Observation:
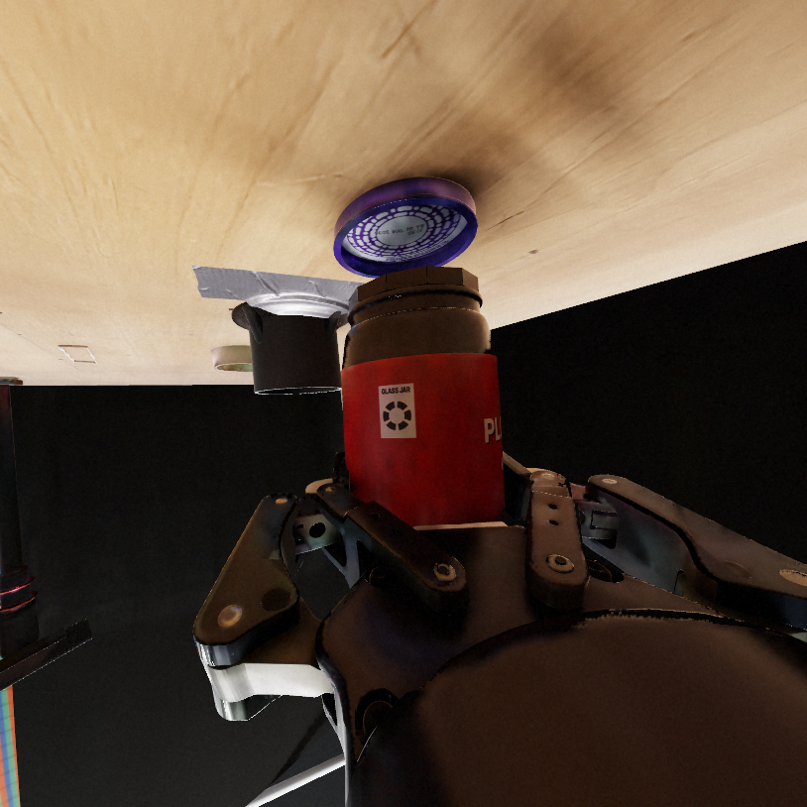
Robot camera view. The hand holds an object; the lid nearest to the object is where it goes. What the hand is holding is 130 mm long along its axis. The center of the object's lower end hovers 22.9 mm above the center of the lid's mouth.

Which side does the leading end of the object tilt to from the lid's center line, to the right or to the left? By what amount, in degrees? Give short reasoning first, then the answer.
Leading end at (410, 294)
50 mm back along its center line: (415, 397)
If it were straight, that would be at (415, 397)
The difference has a component of 0.0 px to the left
At about 2.12 px/mm, that's 0.0 / 2.12 = 0.0 mm
Its rear end leans asin(0.0 / 50) = 0° that way
Answer: 0°

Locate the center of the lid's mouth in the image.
(402, 247)

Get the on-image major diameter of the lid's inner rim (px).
130 px

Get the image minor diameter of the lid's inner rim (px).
66 px

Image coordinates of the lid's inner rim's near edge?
(399, 206)

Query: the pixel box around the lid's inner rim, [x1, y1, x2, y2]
[341, 204, 468, 275]

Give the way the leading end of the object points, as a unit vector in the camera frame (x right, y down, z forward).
[-0.06, -1.00, -0.02]

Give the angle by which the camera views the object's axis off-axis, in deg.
70°

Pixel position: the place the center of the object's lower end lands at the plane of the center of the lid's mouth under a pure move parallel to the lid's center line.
(407, 246)

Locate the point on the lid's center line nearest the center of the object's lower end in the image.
(404, 294)
